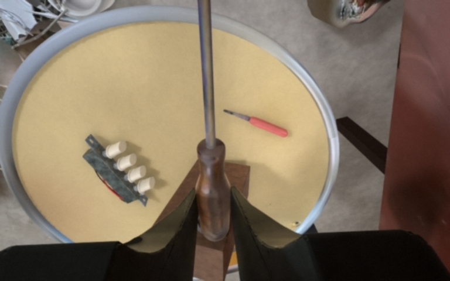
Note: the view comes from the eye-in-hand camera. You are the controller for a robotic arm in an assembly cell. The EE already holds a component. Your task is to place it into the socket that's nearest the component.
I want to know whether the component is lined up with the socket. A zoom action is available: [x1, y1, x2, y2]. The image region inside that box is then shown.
[140, 111, 310, 281]
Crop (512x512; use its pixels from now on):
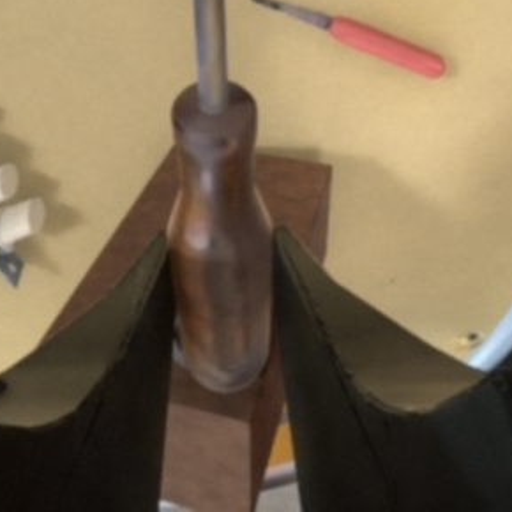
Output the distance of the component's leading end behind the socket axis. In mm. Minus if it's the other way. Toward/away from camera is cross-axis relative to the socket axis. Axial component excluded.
-12.6
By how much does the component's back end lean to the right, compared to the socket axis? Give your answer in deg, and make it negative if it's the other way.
-1
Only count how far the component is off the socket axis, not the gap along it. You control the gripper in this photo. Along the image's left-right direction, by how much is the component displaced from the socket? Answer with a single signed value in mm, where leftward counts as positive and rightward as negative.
-2.4 mm
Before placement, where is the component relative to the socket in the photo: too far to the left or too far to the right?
It's too far to the right.
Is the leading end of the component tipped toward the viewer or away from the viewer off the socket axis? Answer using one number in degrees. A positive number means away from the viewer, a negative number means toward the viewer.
11
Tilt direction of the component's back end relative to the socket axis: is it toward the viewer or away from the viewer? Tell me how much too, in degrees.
toward, 11 degrees
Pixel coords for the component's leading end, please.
[226, 358]
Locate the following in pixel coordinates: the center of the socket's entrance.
[215, 331]
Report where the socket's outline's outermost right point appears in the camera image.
[256, 329]
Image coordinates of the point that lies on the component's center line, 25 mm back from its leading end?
[223, 302]
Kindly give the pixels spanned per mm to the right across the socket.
3.8
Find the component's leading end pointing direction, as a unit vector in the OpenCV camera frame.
[-0.01, 0.75, 0.66]
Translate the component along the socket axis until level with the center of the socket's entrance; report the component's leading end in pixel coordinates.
[226, 371]
